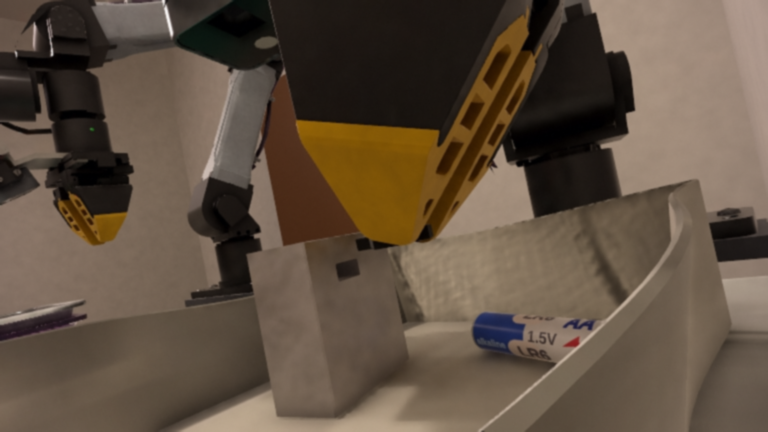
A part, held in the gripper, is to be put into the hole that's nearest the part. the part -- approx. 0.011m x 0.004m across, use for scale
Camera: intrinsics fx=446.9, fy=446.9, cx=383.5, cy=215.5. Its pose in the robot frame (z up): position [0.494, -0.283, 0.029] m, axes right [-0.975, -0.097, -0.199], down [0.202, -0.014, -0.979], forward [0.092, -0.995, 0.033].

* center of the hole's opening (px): (348, 269)
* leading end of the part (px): (359, 244)
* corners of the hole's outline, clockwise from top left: (335, 264), (356, 258), (360, 274), (338, 281)
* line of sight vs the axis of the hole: 56°
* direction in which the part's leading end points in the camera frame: [-0.87, 0.19, 0.46]
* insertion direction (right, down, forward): [-0.86, 0.19, 0.47]
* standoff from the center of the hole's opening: 5.1 mm
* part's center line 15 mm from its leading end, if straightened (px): (401, 236)
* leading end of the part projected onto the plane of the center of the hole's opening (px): (345, 246)
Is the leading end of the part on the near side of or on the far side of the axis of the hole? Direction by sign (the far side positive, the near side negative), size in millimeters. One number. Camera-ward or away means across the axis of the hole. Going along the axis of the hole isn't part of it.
0.5
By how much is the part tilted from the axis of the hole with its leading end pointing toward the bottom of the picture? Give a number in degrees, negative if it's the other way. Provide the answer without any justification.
0
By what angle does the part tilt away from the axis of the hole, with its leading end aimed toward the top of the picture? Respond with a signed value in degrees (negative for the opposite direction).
0
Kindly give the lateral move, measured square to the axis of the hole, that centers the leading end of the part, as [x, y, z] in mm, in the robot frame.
[0.3, 0.8, -7.0]
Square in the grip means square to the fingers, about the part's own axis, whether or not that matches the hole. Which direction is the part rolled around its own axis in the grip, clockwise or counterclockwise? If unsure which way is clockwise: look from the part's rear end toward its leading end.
counterclockwise
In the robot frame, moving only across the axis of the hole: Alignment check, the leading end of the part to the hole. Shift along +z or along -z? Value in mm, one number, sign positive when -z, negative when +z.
7.0
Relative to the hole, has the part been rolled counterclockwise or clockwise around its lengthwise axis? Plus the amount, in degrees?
4° counterclockwise
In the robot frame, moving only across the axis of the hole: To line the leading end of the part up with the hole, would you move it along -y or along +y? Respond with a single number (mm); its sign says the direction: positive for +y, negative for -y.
0.8
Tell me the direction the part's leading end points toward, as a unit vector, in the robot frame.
[0.93, -0.38, 0.01]
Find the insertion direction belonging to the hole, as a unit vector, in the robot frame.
[0.92, -0.39, 0.00]
